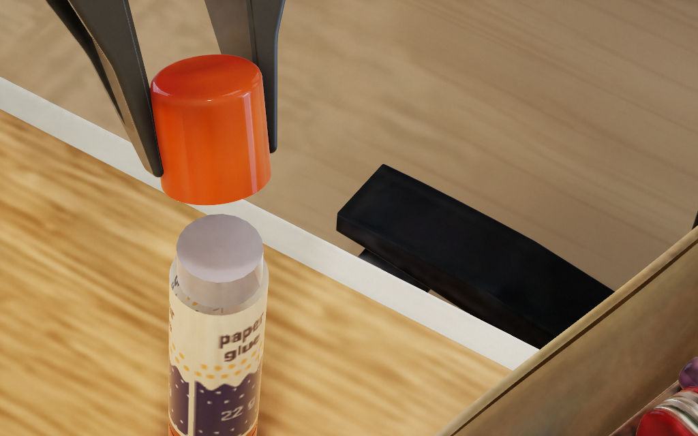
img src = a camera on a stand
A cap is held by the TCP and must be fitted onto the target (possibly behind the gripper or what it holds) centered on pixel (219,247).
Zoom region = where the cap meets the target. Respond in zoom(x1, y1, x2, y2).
zoom(0, 0, 380, 380)
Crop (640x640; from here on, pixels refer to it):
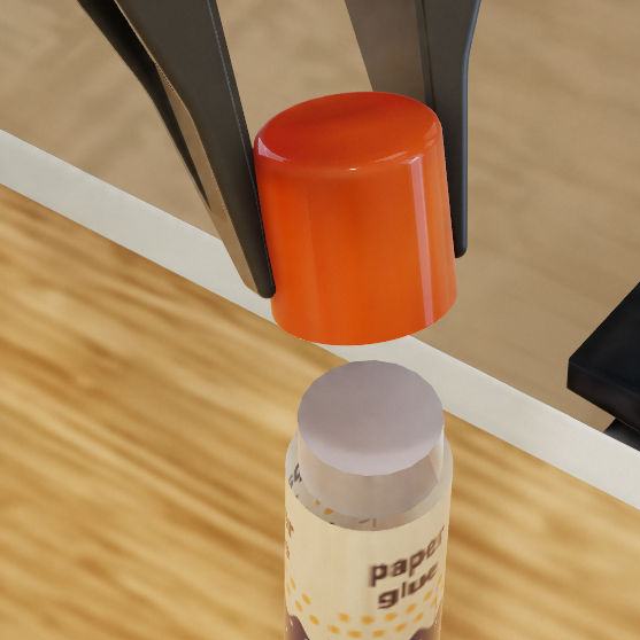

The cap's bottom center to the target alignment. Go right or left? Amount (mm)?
Right, 0.9 mm

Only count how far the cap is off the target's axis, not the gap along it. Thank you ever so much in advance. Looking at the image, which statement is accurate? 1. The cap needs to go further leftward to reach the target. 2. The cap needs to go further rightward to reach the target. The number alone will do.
2

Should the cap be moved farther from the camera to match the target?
No

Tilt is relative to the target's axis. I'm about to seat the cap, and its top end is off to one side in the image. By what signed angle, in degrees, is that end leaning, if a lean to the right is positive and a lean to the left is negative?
-7°

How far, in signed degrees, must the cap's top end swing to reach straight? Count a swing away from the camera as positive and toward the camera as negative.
-22°

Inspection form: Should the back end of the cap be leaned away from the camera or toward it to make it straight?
The back end should be leaned 22° toward the camera.

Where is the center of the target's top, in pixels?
[370, 417]

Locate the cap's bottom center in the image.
[364, 301]

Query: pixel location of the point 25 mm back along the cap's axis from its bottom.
[344, 144]

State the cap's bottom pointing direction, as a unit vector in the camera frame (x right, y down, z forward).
[0.08, 0.87, 0.49]

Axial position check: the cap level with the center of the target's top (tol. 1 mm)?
No

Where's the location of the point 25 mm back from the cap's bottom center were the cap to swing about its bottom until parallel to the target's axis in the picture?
[365, 184]

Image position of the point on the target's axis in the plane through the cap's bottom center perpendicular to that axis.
[371, 311]

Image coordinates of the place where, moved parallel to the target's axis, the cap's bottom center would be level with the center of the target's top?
[364, 407]
